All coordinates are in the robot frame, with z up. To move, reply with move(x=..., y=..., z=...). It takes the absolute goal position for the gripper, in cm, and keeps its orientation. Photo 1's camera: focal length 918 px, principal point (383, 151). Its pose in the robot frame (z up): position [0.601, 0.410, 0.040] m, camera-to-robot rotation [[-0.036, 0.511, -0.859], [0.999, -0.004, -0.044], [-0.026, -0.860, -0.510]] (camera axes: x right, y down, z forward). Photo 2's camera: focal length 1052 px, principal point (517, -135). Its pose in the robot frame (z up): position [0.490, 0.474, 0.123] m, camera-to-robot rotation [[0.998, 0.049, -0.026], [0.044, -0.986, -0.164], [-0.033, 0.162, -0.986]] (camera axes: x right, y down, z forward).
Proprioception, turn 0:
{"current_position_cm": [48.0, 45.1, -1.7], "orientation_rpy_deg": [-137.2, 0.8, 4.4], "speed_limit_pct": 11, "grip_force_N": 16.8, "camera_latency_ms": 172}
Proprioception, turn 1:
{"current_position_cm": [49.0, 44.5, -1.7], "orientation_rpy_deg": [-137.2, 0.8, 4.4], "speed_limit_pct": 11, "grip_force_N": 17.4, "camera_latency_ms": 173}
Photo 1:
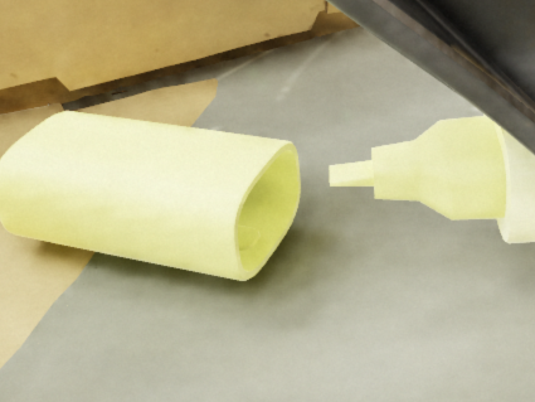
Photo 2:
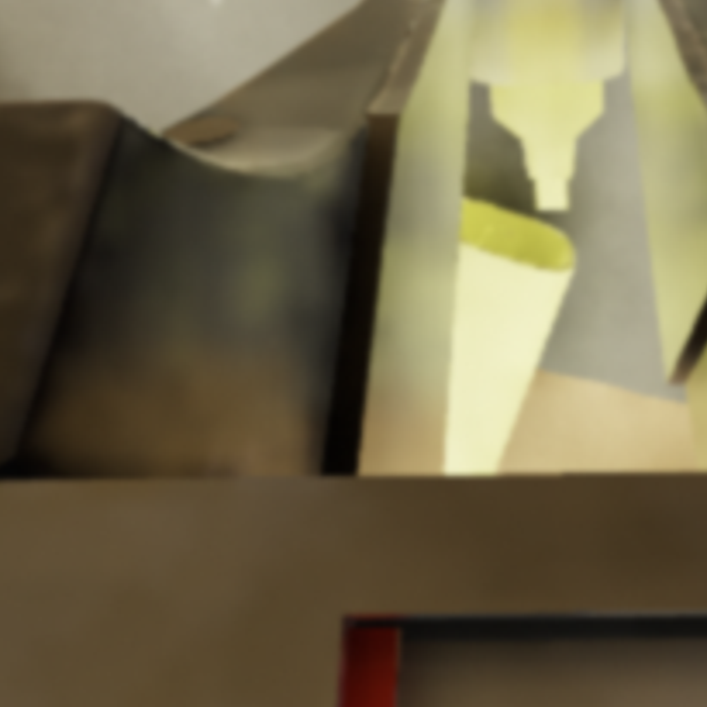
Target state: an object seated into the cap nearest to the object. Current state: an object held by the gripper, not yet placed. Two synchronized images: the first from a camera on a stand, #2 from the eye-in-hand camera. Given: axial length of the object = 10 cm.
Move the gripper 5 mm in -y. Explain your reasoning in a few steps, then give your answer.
Now at [49.0, 44.5, -1.7]
Move by [0.0, -0.5, 0.0]
x: 49.0 + 0.0 = 49.0
y: 44.5 - 0.5 = 44.0
z: -1.7 + 0.0 = -1.7
Final answer: move(x=49.0, y=44.0, z=-1.7)
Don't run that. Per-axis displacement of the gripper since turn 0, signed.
[1.0, -0.6, 0.0]
